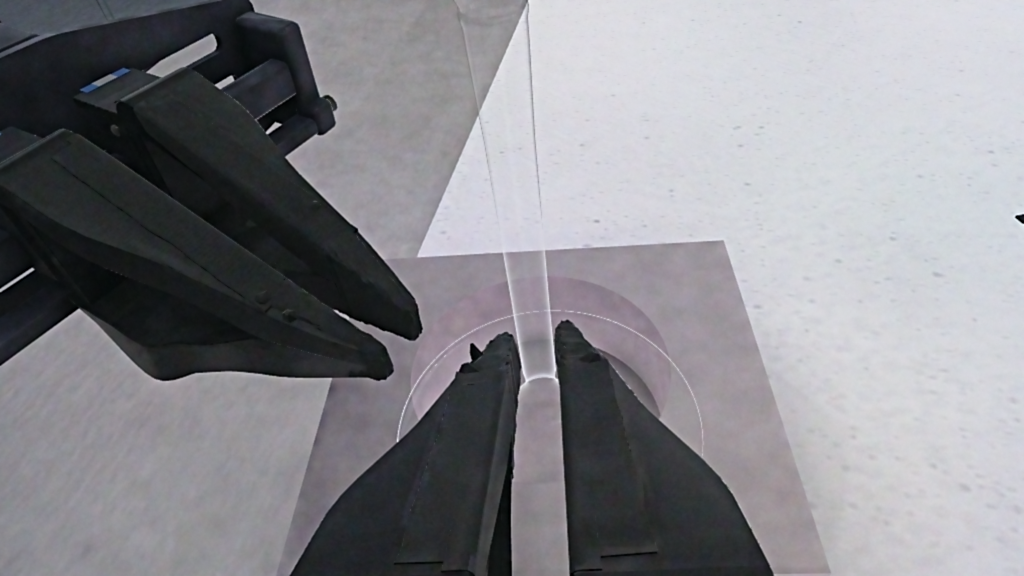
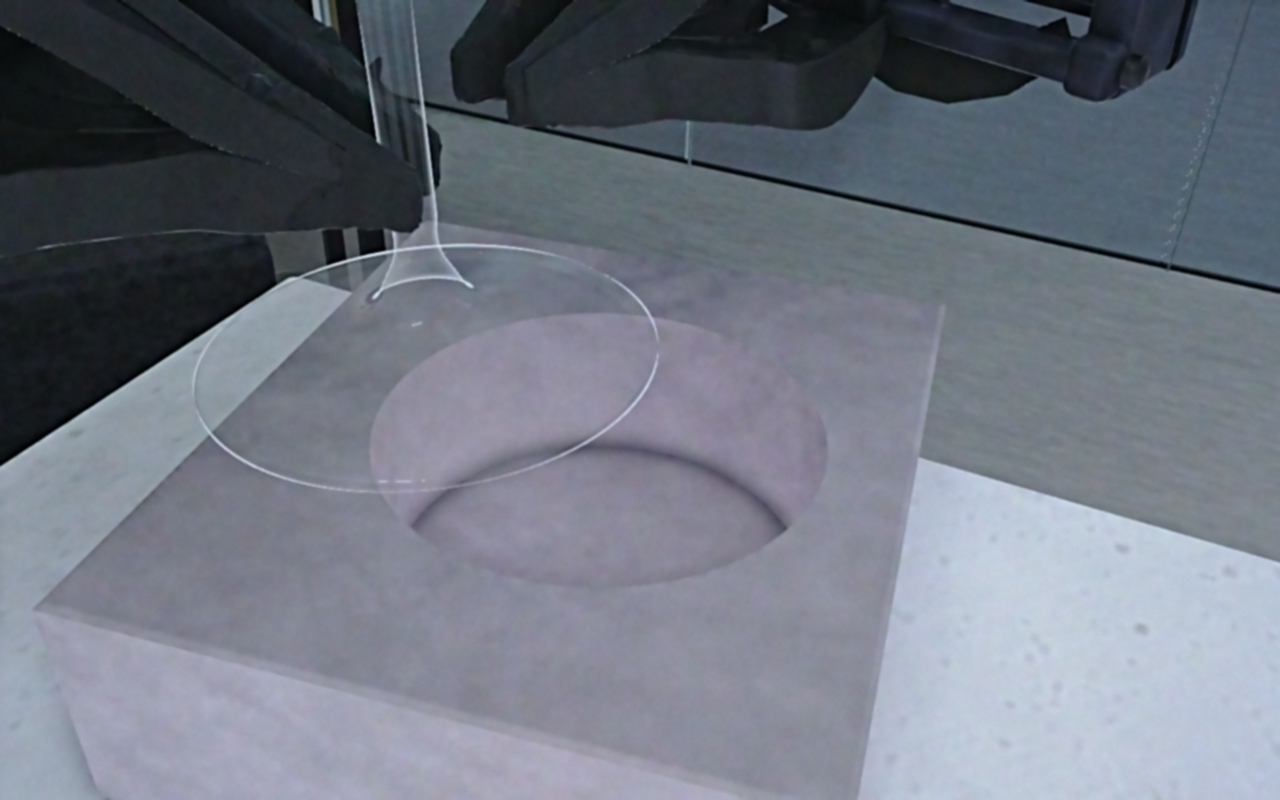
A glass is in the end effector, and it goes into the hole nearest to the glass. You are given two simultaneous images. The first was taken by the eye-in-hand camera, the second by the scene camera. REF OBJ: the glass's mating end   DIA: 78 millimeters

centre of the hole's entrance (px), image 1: [538, 364]
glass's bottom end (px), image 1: [546, 429]
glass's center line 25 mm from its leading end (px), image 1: [540, 373]
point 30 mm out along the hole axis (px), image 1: [530, 295]
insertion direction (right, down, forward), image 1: [0.10, 0.71, 0.69]
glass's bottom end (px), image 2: [431, 357]
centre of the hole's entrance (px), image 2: [600, 429]
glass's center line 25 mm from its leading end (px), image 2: [413, 226]
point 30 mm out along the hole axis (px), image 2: [601, 277]
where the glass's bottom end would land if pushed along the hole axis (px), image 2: [436, 406]
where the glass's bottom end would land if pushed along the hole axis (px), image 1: [549, 450]
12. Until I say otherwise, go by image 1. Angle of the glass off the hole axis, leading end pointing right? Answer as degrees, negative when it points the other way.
+0.1
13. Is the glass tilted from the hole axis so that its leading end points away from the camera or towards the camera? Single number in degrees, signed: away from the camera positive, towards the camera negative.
+2.8
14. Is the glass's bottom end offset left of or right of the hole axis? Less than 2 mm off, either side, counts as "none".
none
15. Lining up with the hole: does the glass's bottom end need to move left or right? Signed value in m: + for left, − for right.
+0.0004
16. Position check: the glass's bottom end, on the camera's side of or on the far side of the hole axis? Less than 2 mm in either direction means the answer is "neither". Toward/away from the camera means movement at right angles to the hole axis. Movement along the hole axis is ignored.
camera's side
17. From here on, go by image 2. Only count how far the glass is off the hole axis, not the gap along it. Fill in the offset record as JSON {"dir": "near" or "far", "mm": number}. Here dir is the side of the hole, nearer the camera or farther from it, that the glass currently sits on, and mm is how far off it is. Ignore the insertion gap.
{"dir": "far", "mm": 9.0}
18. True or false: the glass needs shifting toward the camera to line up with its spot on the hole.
True
